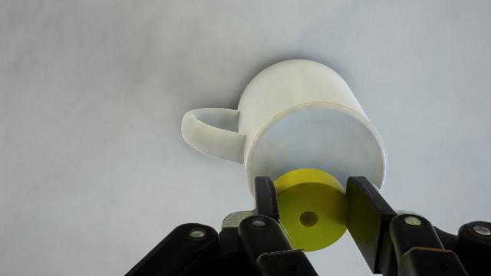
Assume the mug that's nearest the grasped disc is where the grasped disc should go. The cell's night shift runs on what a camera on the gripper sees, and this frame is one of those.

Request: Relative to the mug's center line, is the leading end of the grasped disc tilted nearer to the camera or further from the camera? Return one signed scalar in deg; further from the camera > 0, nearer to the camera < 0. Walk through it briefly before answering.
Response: Leading end at (304, 203)
10 mm back along its center line: (307, 217)
If it were straight, that would be at (306, 213)
The difference has a component of 4.3 px further from the camera
At about 2.19 px/mm, that's 4.3 / 2.19 = 2.0 mm
Its back end leans asin(2.0 / 10) = 12° that way, so its leading end points nearer to the camera
Final answer: -12
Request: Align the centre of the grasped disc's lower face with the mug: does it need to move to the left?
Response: no
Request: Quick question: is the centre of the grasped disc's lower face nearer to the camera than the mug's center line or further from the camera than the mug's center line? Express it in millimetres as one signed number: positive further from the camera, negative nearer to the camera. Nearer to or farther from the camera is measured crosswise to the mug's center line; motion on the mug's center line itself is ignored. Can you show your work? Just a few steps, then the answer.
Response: Leading end at (304, 203), mug at (316, 171)
Gap along the axis ≈ 10.0 mm
Pushed straight on, it lands at (301, 194)
Its miss has a component of 18.0 px further from the camera
Scale that way ≈ 2.03 px/mm
Offset = 18.0 / 2.03 = 8.9 mm
Final answer: +8.9
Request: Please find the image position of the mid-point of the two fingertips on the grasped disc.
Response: (307, 196)
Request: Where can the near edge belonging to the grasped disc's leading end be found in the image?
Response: (292, 170)
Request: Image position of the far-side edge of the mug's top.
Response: (332, 221)
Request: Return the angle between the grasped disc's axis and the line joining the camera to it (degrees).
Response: 37
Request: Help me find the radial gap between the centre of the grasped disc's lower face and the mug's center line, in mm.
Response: 13.1
